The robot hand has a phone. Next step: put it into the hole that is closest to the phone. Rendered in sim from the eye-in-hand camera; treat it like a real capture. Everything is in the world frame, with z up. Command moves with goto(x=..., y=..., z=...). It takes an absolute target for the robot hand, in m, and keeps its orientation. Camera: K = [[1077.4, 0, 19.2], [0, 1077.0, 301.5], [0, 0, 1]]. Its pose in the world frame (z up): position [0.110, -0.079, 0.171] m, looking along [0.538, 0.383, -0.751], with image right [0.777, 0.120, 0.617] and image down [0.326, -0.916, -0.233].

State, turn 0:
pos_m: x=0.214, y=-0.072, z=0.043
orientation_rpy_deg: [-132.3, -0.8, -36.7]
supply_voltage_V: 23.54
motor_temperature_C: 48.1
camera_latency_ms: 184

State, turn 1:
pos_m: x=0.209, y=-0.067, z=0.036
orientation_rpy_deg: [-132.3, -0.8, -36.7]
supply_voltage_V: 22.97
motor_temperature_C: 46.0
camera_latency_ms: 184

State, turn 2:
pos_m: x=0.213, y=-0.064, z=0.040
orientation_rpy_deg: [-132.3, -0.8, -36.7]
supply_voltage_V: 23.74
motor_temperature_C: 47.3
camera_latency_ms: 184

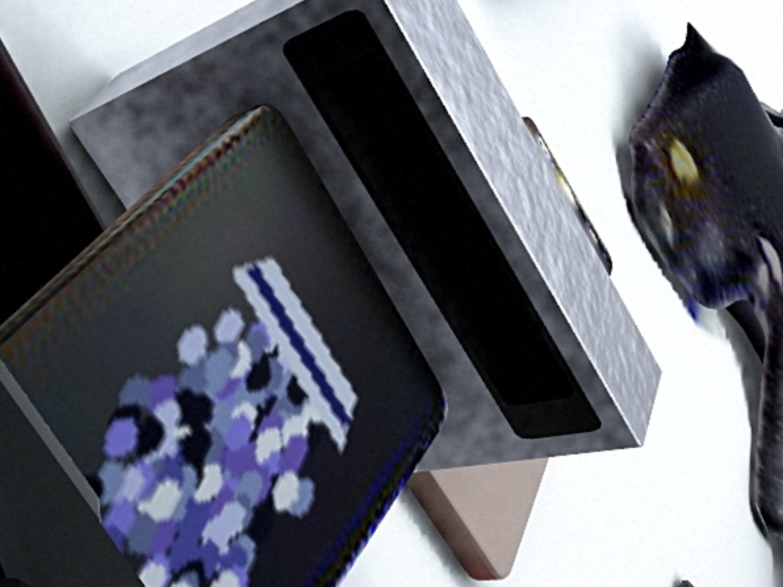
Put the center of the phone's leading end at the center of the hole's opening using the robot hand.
goto(x=0.222, y=-0.061, z=0.056)
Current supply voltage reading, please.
23.74 V
